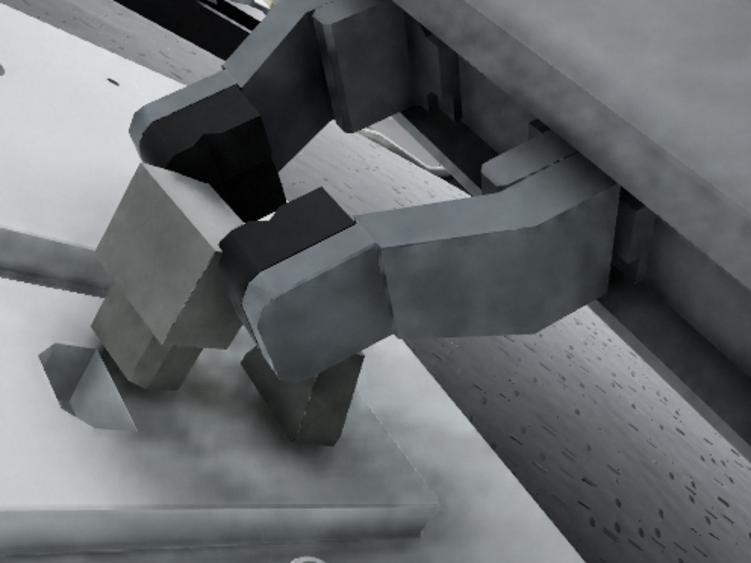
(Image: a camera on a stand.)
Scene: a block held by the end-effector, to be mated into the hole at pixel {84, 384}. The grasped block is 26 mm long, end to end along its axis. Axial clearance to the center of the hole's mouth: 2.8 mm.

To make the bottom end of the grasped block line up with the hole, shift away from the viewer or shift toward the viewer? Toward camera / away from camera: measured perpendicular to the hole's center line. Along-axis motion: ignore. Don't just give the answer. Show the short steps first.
Leading end at [131, 354], hole at [84, 384]
Gap along the axis ≈ 2.8 mm
Pushed straight in, it lands at [123, 367]
Its miss has a component of 32.1 px away from the viewer
Scale that way ≈ 3.58 px/mm
Offset = 32.1 / 3.58 = 9.0 mm
=> toward

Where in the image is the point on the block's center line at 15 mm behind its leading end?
[175, 276]

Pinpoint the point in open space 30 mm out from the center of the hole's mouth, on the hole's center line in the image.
[174, 211]

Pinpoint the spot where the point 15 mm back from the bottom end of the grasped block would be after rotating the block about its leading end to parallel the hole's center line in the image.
[173, 276]

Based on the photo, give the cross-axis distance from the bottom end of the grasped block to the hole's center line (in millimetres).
9.8 mm
